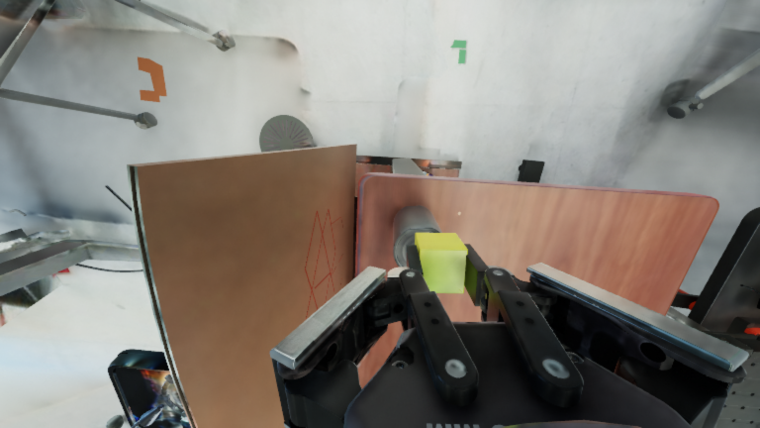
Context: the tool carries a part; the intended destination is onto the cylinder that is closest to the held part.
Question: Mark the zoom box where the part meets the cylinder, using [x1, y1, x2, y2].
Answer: [350, 160, 500, 310]
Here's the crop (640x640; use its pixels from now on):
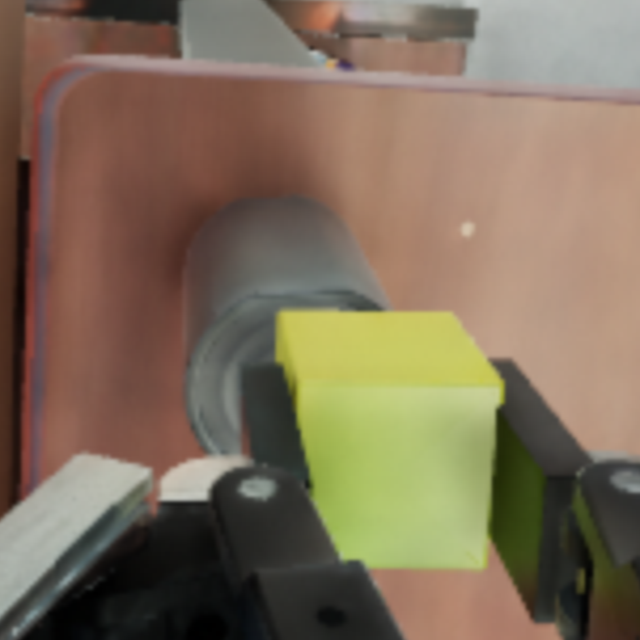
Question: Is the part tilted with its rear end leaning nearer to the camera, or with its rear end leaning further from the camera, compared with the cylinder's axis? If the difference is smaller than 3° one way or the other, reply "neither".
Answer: neither
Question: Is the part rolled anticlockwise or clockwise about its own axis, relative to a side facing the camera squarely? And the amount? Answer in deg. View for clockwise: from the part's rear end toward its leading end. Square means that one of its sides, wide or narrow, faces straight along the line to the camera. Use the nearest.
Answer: clockwise, 23.2°
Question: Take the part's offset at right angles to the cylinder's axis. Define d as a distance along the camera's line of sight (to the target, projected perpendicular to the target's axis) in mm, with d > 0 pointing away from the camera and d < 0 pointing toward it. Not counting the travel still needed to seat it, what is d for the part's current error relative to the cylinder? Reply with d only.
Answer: -3.9
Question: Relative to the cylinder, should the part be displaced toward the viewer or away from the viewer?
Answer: Away from the viewer
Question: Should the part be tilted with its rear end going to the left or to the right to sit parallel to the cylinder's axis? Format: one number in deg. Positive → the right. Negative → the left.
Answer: -1.0
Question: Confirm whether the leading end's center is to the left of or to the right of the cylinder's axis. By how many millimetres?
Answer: right, 9.5 mm
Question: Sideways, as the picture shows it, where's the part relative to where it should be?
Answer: Too far right
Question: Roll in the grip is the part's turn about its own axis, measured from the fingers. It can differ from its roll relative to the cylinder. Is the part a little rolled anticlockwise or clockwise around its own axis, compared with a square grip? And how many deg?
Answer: clockwise, 2.2°
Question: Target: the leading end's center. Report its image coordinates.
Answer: (359, 393)
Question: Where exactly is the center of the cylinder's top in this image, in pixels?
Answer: (302, 392)
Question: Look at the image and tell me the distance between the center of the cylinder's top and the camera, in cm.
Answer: 19.8 cm
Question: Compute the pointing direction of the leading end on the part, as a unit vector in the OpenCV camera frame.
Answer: [0.04, -0.27, 0.96]
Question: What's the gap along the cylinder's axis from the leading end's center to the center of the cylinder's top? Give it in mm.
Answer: 13.6 mm
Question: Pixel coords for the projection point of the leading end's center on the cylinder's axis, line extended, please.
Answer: (310, 427)
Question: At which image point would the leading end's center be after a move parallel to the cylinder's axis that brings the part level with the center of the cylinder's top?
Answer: (347, 359)
